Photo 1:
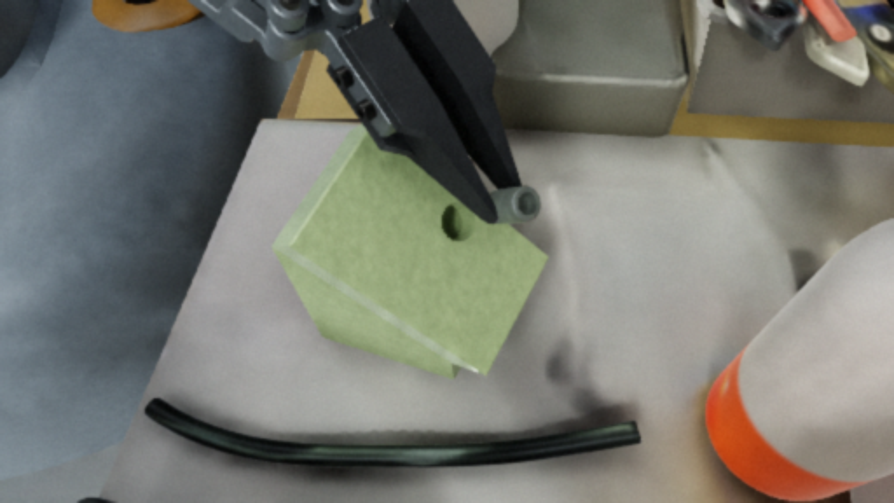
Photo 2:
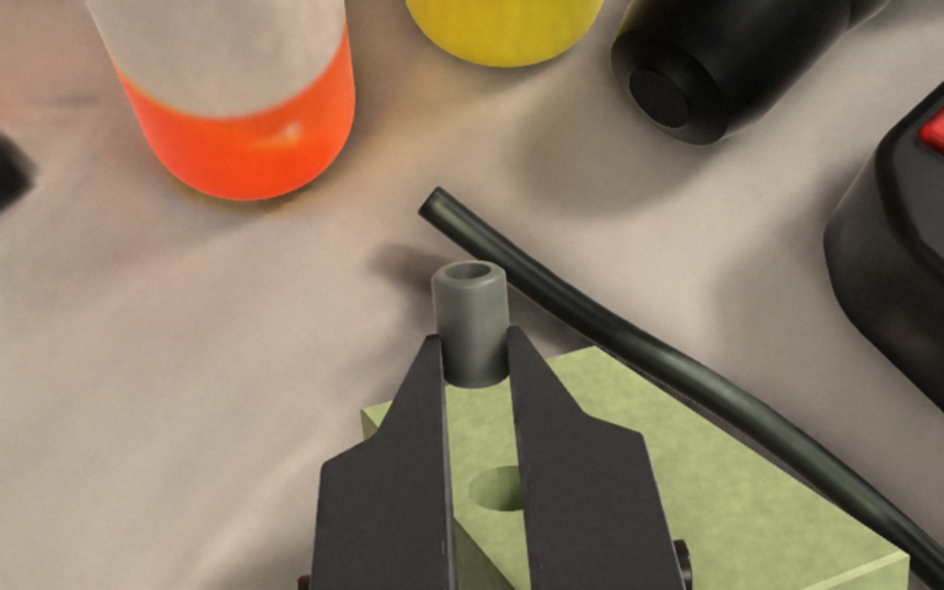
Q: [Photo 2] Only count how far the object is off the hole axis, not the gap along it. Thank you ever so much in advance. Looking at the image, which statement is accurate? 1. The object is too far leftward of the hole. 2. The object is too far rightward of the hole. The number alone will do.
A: 1

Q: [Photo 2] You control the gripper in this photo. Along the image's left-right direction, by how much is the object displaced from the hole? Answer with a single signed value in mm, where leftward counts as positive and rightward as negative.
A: +3 mm

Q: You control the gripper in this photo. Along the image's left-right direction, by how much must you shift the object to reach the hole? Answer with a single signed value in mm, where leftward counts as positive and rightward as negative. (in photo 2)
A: -3 mm

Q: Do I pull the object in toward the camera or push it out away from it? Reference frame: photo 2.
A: Push it out away from the camera, 2 mm.

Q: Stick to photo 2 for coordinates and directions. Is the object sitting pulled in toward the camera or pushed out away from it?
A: Pulled in toward the camera, 2 mm.

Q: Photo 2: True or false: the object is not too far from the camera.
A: True
